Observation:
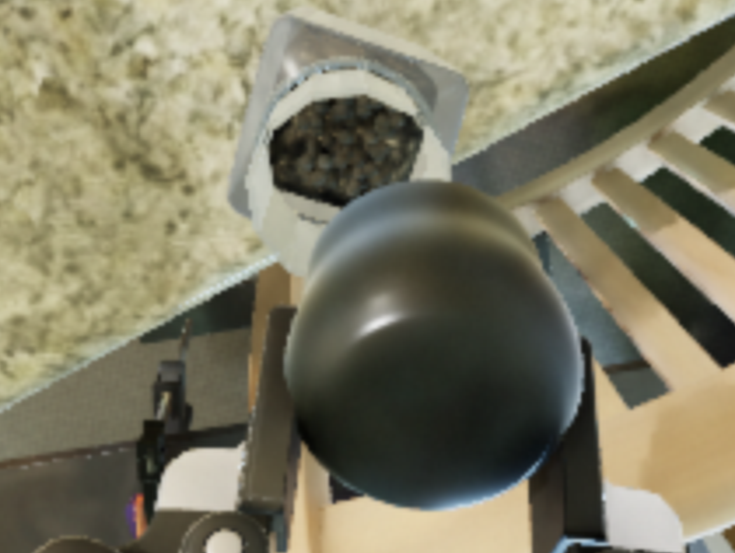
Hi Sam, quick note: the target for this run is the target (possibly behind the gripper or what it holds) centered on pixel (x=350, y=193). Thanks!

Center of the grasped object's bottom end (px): [422, 290]
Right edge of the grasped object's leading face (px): [541, 270]
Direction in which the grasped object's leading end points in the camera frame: [-0.02, -0.51, 0.86]

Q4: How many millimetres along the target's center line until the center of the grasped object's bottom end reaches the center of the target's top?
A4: Hard to tell when looking along the axis: probably 0 to 11 mm. A look from the side would settle it.
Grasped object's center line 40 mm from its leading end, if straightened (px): [449, 381]
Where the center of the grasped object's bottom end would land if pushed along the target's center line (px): [419, 278]

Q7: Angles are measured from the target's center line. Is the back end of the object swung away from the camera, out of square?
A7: Yes

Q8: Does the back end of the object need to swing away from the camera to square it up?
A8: No

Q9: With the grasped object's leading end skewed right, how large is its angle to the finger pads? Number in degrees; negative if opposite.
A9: -2

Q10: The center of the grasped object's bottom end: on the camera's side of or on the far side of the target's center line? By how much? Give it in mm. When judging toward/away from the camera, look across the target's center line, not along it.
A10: Far side, 20 mm

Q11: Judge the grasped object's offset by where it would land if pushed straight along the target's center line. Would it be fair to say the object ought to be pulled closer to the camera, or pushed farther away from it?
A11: pulled

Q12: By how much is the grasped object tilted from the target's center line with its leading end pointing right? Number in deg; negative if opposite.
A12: +4

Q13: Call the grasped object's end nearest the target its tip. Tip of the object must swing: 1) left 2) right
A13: 1
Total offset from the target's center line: 23 mm
